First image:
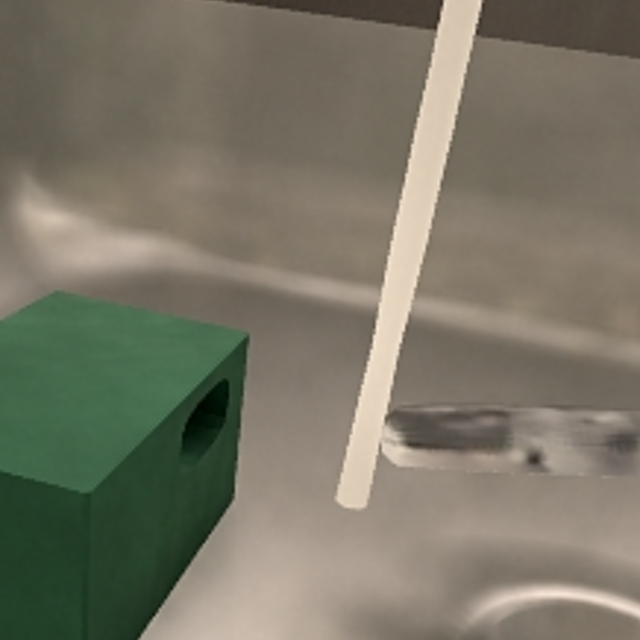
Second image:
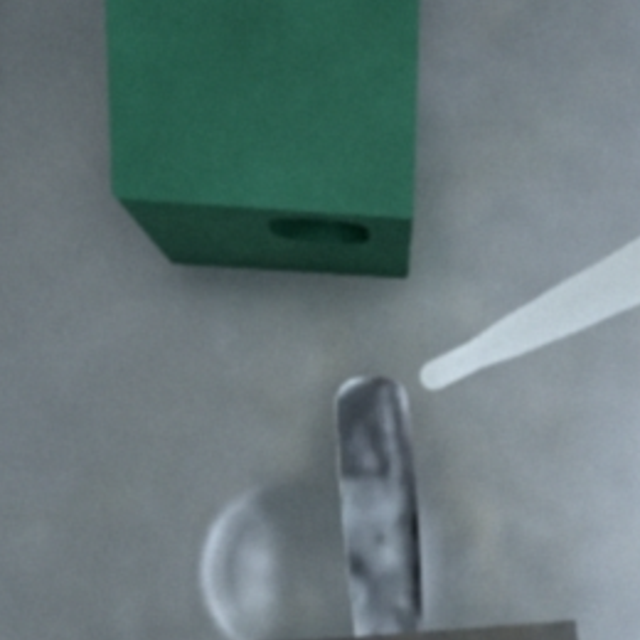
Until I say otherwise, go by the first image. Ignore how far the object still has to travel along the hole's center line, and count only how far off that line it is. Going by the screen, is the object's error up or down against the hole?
The error is up on the screen.

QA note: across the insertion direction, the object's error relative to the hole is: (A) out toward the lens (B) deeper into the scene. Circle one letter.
B

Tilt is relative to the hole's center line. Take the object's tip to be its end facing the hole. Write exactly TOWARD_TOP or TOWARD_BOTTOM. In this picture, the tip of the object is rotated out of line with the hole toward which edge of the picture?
TOWARD_BOTTOM

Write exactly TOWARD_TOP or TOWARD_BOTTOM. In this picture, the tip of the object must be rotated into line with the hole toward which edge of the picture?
TOWARD_TOP
